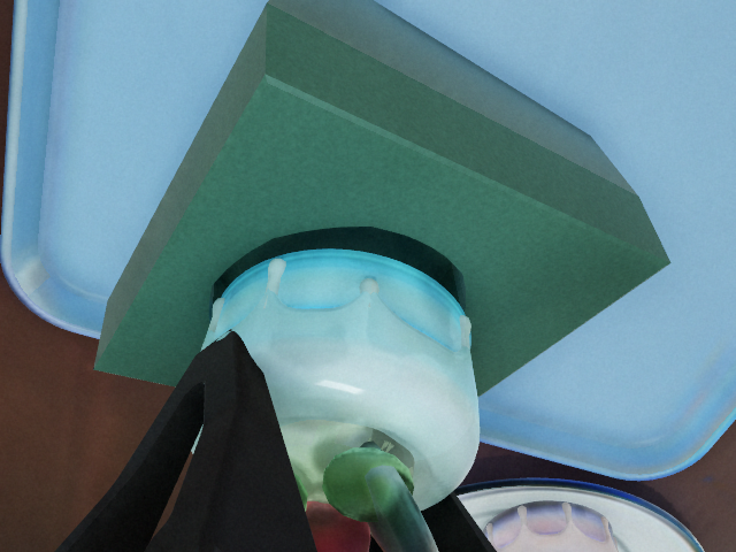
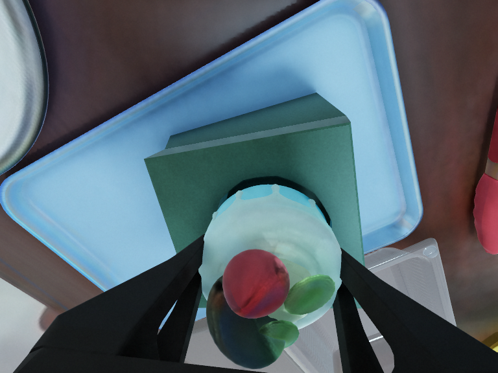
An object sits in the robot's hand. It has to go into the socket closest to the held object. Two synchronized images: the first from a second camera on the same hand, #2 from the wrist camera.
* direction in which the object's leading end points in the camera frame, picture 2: [0.06, -0.33, 0.94]
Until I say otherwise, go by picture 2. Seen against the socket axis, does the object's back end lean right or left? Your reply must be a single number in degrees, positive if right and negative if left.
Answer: +9
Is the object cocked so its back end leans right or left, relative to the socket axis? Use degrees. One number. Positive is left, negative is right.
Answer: -9
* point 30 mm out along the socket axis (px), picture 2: [261, 262]
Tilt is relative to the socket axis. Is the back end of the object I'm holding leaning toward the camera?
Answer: Yes.
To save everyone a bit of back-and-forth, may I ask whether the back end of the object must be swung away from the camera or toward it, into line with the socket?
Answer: Away
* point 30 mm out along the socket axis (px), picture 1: [346, 416]
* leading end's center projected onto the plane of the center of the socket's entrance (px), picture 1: [340, 313]
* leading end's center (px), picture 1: [342, 341]
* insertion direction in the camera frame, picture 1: [-0.08, -0.78, 0.62]
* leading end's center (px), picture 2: [268, 240]
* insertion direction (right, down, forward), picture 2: [0.23, -0.36, 0.91]
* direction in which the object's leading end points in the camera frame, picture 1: [0.06, -0.71, 0.70]
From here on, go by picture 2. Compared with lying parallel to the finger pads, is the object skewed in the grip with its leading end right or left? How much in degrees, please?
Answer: left, 1°
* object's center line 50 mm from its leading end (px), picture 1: [320, 530]
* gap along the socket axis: 8.8 mm
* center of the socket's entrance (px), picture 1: [339, 314]
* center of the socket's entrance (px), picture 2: [270, 231]
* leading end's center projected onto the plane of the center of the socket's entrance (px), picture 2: [271, 232]
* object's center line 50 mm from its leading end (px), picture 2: [269, 307]
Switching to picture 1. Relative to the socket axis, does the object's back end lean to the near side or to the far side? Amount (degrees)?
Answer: near side, 6°
